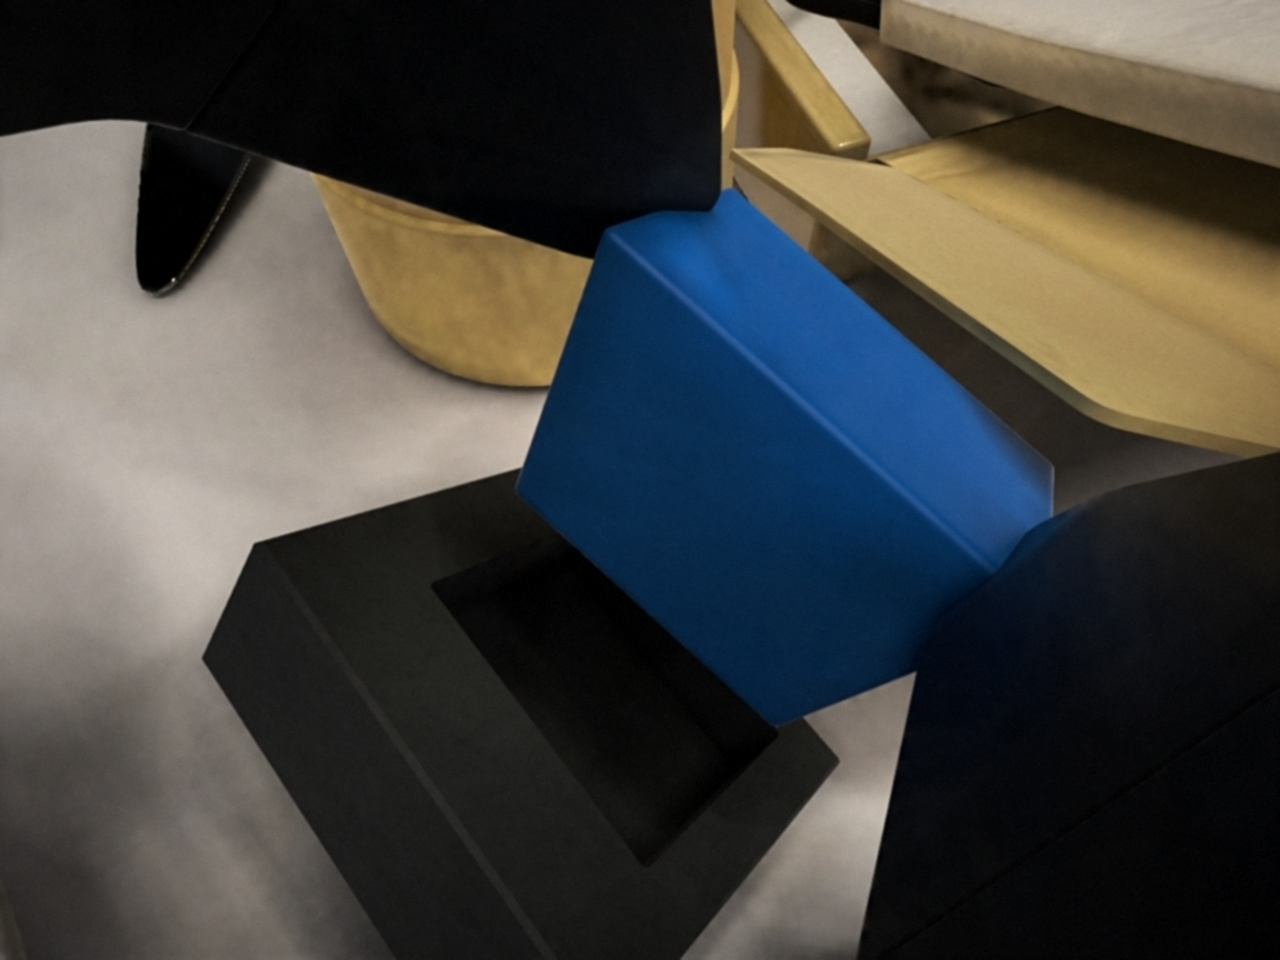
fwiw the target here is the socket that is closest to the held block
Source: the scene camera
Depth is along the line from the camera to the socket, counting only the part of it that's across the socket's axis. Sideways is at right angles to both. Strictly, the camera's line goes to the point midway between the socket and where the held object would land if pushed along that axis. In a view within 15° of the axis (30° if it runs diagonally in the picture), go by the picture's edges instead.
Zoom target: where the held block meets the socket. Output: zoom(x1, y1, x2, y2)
zoom(330, 180, 1110, 960)
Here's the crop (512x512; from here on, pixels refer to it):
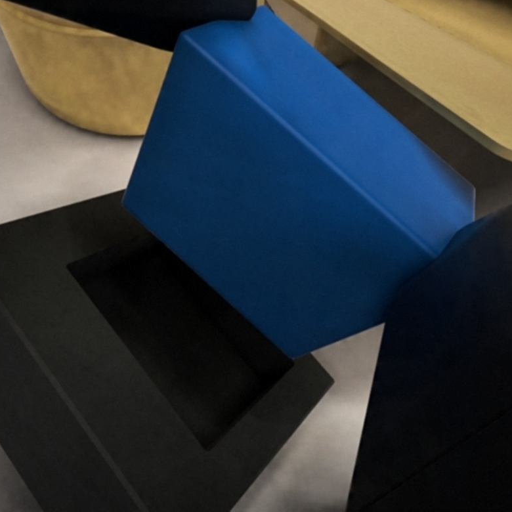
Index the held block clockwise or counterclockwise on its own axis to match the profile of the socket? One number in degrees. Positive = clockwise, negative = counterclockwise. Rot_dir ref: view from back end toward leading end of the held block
14
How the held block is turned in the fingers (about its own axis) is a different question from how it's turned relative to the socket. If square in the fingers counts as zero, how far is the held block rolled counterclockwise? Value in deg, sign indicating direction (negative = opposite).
13
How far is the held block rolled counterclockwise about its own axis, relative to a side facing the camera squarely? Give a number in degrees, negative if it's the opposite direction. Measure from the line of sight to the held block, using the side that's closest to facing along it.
3
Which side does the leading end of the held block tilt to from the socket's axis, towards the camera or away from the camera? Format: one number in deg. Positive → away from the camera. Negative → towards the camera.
2
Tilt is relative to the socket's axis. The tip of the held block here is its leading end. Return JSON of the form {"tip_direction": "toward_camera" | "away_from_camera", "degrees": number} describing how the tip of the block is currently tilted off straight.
{"tip_direction": "away_from_camera", "degrees": 2}
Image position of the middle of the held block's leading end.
(241, 235)
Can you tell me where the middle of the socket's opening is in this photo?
(188, 318)
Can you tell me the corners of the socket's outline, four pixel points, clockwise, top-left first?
(64, 265), (174, 221), (295, 363), (207, 453)
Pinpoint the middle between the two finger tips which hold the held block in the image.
(340, 137)
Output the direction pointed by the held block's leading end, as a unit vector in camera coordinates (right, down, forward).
[-0.53, 0.64, 0.56]
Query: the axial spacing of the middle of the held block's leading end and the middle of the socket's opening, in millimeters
24 mm
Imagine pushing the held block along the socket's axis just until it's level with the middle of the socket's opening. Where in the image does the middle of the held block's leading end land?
(174, 310)
